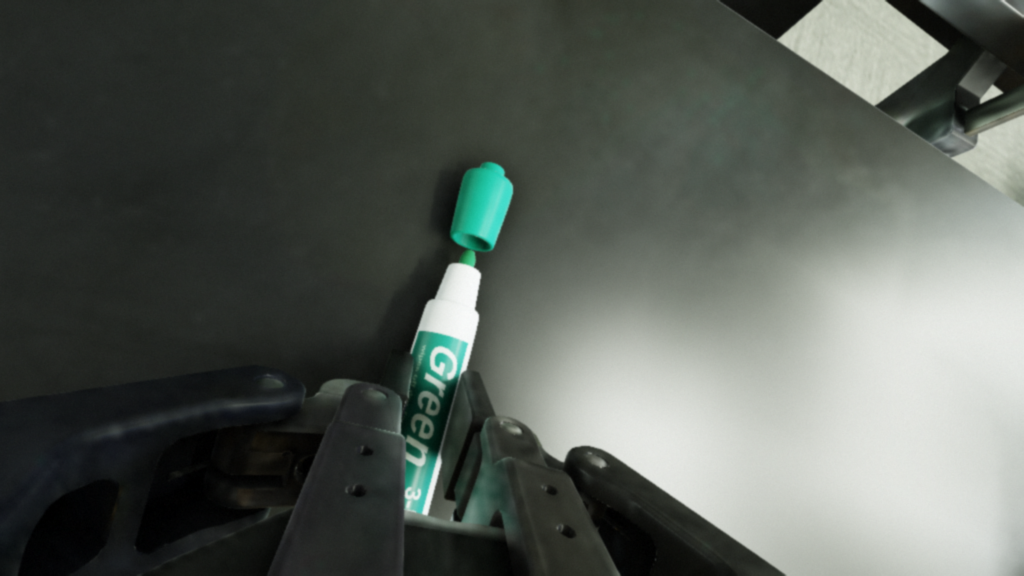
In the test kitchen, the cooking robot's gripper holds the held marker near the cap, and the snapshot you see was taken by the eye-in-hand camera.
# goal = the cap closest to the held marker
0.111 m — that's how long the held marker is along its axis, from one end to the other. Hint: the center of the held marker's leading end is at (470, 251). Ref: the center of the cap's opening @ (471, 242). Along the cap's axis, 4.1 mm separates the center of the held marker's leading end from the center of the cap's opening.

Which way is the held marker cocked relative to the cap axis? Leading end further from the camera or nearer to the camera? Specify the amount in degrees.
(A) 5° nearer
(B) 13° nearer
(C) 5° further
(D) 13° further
C
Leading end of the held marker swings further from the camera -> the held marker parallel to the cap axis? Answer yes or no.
no
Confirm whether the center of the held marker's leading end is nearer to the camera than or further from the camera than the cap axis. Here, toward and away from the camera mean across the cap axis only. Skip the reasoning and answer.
nearer
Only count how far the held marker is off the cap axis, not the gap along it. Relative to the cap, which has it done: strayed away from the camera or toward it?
toward
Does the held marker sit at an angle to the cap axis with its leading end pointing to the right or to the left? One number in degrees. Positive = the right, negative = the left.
-1
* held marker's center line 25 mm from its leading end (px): (450, 321)
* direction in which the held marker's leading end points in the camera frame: [0.22, -0.91, 0.34]
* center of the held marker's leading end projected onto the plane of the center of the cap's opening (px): (473, 240)
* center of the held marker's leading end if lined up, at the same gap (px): (468, 252)
